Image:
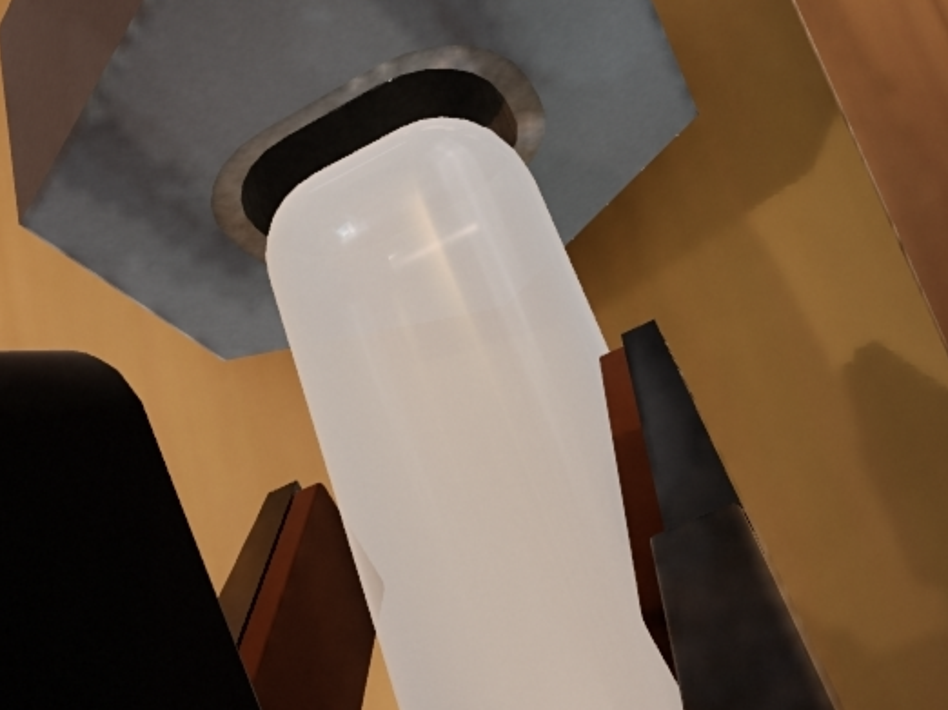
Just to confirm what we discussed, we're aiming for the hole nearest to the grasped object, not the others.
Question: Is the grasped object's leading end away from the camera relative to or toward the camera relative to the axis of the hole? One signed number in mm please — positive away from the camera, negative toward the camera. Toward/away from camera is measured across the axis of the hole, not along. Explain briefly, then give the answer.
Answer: Leading end at (378, 164), hole at (381, 169)
Gap along the axis ≈ 0.7 mm
Pushed straight in, it lands at (376, 160)
Its miss has a component of 10.0 px toward the camera
Scale that way ≈ 5.0 px/mm
Offset = 10.0 / 5.0 = 2.0 mm
=> -2.0

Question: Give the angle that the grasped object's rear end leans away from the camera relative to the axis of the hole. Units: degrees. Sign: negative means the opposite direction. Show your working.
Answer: If it were straight, the grasped object would be seen about 51° from end-on
It's seen about 59° from end-on
Its rear end leans 59 - 51 = 8° away from the camera, so its leading end points toward the camera
=> 8

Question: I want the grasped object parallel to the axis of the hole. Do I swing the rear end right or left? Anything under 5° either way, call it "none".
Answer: none
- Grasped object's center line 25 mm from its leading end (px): (441, 337)
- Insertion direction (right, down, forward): [-0.27, -0.79, 0.55]
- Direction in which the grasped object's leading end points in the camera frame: [-0.31, -0.85, 0.43]
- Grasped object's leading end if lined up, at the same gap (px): (382, 173)
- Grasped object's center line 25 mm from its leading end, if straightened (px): (433, 325)
